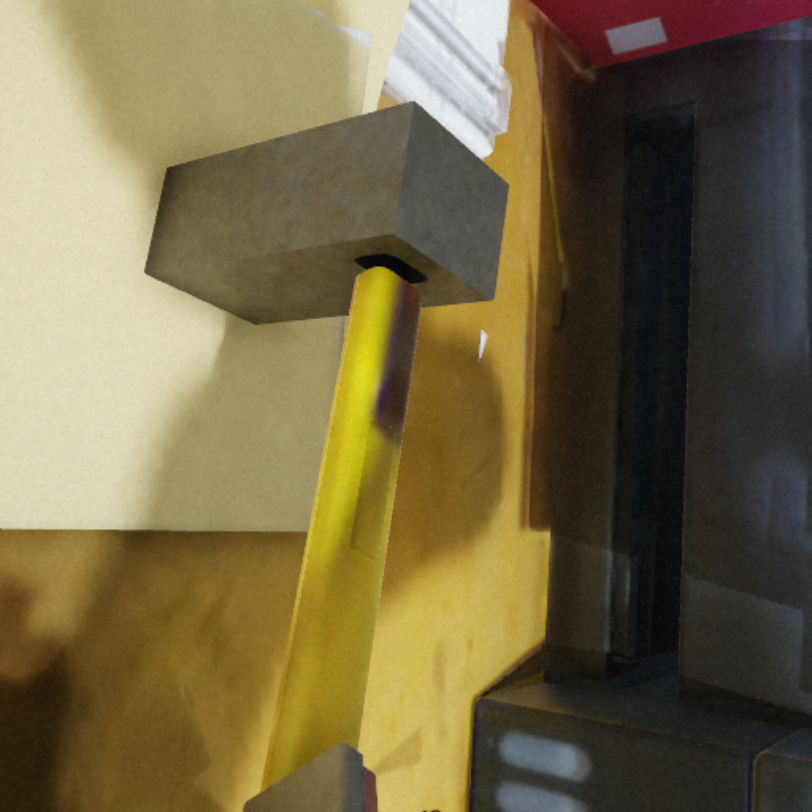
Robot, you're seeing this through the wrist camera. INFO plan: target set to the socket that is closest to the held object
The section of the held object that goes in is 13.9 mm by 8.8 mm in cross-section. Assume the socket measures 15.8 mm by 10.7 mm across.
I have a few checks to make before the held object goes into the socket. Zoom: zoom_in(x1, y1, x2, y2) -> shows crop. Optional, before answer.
zoom_in(220, 170, 600, 550)
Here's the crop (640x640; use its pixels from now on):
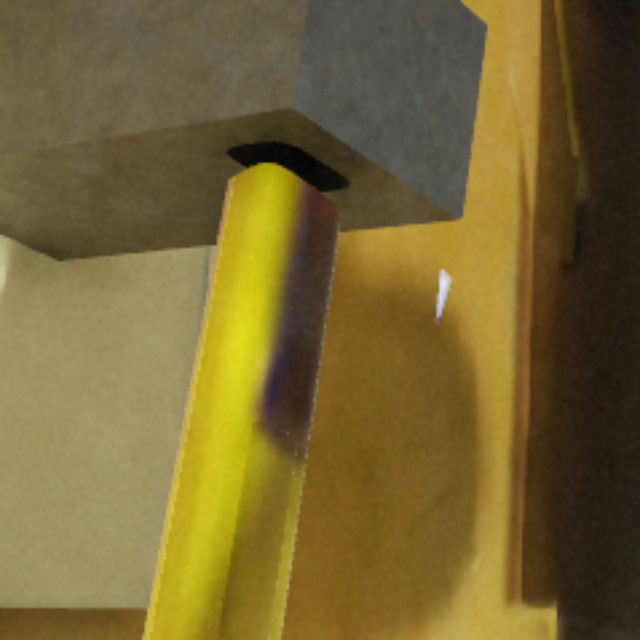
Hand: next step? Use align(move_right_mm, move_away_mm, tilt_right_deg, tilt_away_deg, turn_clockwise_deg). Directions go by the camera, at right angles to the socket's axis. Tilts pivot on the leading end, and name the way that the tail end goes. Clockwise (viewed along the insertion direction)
align(-0.1, 2.4, 0, 15, 11)
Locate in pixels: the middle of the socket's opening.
(289, 168)
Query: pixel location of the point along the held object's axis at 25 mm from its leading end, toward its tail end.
(258, 362)
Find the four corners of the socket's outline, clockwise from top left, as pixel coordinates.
(215, 149), (285, 138), (360, 187), (292, 195)
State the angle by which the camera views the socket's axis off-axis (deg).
69
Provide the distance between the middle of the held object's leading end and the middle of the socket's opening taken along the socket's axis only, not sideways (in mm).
3
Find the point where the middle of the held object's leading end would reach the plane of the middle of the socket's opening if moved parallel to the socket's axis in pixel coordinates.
(291, 161)
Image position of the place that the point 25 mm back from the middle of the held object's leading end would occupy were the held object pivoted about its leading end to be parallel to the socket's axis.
(256, 382)
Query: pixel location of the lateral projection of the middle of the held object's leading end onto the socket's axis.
(285, 192)
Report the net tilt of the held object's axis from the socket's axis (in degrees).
15
